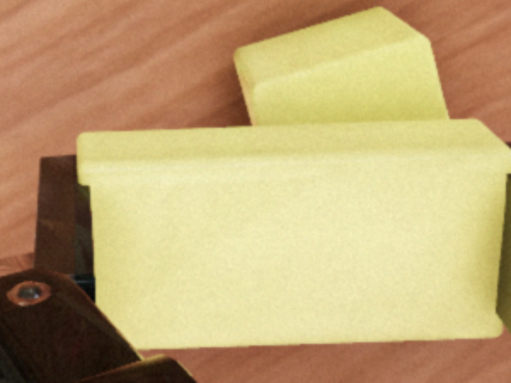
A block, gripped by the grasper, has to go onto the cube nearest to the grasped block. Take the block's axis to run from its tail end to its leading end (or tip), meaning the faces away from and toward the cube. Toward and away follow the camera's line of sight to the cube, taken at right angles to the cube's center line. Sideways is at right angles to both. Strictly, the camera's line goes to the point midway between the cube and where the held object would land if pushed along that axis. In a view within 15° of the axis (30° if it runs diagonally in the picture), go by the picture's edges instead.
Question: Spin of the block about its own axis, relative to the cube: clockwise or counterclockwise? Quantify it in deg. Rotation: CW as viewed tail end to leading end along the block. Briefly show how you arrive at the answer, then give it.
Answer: Across its leading end, its midline runs from [79, 218] to [473, 205]
Matched to the cube, that would run from [88, 268] to [469, 154]
So it's rolled about 16° clockwise
Answer: 16° clockwise
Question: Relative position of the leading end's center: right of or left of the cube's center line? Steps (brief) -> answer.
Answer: Leading end at [276, 212], cube at [360, 146]
Gap along the axis ≈ 6.5 mm
Pushed straight on, it lands at [271, 198]
Its miss has a component of 102.6 px left
Scale that way ≈ 6.4 px/mm
Offset = 102.6 / 6.4 = 16.0 mm
Answer: Left
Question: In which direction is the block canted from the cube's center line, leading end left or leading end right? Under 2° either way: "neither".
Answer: neither
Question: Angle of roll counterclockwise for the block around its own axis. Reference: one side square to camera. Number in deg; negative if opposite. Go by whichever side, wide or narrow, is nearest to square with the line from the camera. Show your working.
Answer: Across its leading end, its midline runs from [79, 218] to [473, 205]
Square to the camera, that would run from [95, 286] to [463, 135]
So it's rolled about 22° clockwise
Answer: -22
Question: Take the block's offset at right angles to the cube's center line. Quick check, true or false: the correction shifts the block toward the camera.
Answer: True
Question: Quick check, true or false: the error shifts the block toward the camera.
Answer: False
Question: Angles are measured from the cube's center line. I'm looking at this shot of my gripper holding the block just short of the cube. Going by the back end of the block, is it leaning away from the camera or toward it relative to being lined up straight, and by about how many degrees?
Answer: Away from the camera, 5°
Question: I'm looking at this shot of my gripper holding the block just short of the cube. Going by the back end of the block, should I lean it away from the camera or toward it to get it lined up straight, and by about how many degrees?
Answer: Toward the camera, 5°
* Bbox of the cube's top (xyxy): [243, 31, 476, 257]
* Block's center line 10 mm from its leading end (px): [289, 240]
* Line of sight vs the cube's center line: 20°
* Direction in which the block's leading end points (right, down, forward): [-0.02, -0.25, 0.97]
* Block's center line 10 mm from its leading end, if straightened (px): [285, 235]
